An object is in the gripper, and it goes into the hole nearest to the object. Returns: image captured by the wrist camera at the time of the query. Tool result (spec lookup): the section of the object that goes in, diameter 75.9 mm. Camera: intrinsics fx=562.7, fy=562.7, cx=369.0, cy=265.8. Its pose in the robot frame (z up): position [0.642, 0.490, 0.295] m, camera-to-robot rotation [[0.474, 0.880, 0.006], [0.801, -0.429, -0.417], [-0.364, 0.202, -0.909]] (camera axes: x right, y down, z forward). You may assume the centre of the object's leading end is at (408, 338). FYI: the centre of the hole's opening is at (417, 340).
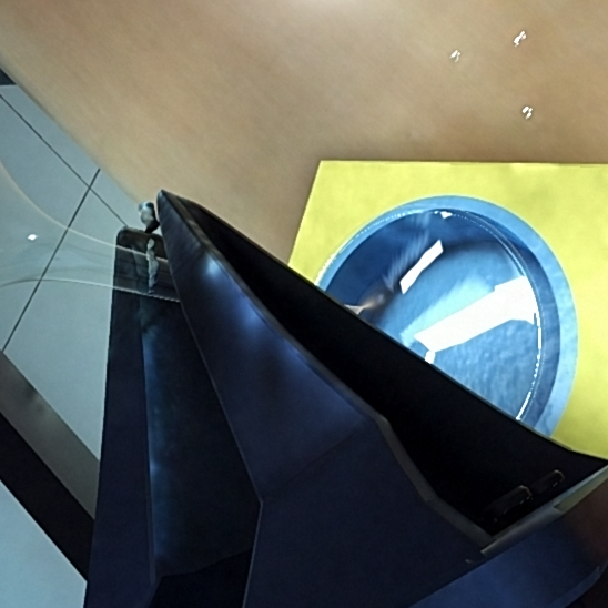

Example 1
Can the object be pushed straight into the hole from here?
Not yet. Swing the object's back end 3.9° toward the top of the picture and 3.1° away from the viewer, pivoting on its leading end. Then guide it straight in.
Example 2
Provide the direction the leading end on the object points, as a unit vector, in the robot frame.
[0.45, 0.00, -0.89]
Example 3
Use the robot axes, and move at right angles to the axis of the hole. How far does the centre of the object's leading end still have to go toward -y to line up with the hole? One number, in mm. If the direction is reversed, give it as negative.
-1
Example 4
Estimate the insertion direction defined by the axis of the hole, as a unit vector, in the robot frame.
[0.53, 0.00, -0.85]
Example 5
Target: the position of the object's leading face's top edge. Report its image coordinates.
(450, 208)
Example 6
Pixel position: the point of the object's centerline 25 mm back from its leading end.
(357, 326)
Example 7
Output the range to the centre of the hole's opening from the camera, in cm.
16.0 cm
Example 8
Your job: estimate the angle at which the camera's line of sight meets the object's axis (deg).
29.7
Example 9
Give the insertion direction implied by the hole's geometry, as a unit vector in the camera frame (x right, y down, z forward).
[0.56, 0.29, 0.78]
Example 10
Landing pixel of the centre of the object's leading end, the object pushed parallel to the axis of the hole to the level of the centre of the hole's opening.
(416, 341)
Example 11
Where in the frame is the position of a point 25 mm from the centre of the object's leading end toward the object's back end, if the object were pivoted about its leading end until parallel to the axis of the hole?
(355, 318)
